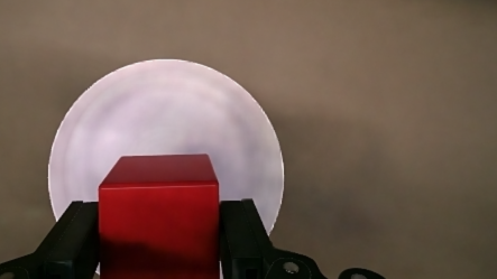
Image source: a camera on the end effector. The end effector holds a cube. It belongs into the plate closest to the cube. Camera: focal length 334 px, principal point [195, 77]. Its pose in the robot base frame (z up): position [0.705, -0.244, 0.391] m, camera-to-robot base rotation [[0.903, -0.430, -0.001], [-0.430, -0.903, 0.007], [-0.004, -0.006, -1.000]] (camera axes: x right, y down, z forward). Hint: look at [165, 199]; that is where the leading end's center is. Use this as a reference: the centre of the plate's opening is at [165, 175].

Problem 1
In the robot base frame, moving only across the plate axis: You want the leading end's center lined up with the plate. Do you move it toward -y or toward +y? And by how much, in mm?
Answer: 5 mm -y

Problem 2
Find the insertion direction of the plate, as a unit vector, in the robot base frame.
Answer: [0.00, 0.00, -1.00]

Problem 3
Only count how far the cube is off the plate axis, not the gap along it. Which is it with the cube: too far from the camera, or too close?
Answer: Too close to the camera, 11 mm.

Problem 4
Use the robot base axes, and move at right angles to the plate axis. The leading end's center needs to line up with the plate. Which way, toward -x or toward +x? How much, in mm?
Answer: 11 mm -x

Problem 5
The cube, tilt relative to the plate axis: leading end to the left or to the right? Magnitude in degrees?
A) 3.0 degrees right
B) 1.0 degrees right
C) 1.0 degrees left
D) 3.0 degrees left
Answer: D

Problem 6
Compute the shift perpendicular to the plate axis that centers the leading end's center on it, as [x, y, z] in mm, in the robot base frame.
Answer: [-10.8, -5.5, 0.0]

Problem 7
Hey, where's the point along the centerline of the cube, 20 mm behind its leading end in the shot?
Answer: [163, 214]

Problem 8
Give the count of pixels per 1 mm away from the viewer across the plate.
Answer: 1.3

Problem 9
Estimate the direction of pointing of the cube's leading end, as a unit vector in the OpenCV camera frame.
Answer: [-0.05, 0.00, 1.00]

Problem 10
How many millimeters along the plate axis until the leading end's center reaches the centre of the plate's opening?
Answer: Unclear at this size: roughly 75 to 103 mm. A closer look would settle it.

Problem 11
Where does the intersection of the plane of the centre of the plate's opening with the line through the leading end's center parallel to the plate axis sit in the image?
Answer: [174, 163]

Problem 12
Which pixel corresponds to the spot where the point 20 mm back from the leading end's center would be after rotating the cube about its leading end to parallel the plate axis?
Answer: [161, 213]

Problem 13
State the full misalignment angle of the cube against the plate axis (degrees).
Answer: 3.1
